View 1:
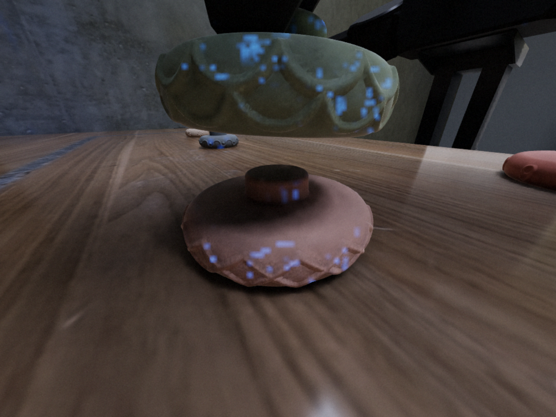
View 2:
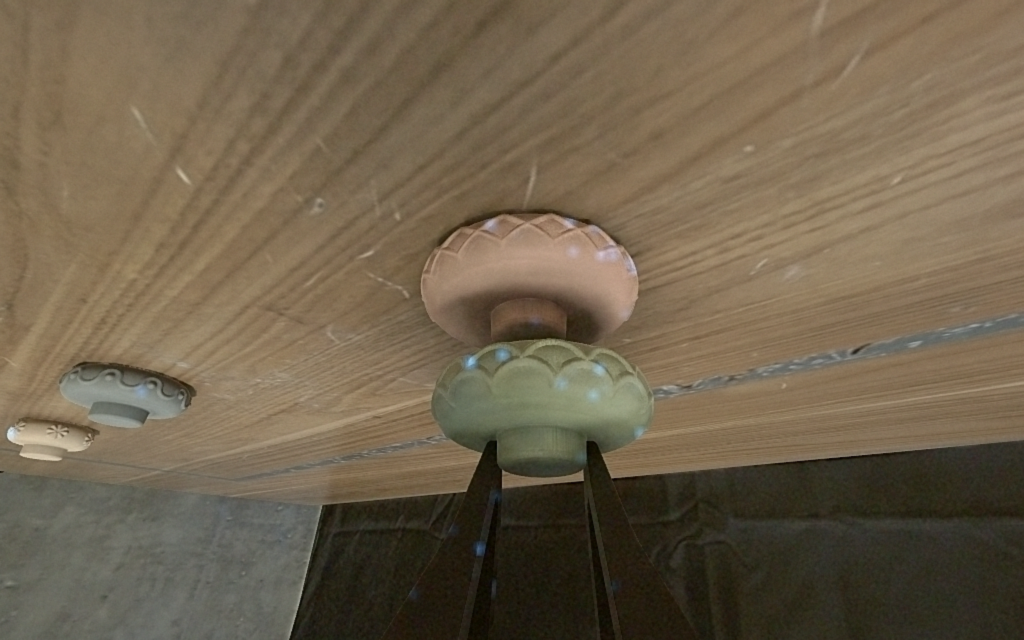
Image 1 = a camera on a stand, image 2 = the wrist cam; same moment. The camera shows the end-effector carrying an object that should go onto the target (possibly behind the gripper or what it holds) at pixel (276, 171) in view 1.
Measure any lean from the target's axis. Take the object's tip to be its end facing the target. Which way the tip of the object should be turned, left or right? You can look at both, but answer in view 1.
It should be turned to the right.
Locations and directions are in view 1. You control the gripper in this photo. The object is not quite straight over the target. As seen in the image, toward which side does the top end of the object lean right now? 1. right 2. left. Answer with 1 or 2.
1
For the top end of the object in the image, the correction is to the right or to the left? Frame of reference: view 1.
left
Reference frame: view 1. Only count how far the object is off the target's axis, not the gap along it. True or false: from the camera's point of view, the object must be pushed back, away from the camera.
True
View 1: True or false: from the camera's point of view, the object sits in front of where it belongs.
True
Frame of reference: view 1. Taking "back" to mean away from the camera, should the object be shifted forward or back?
back
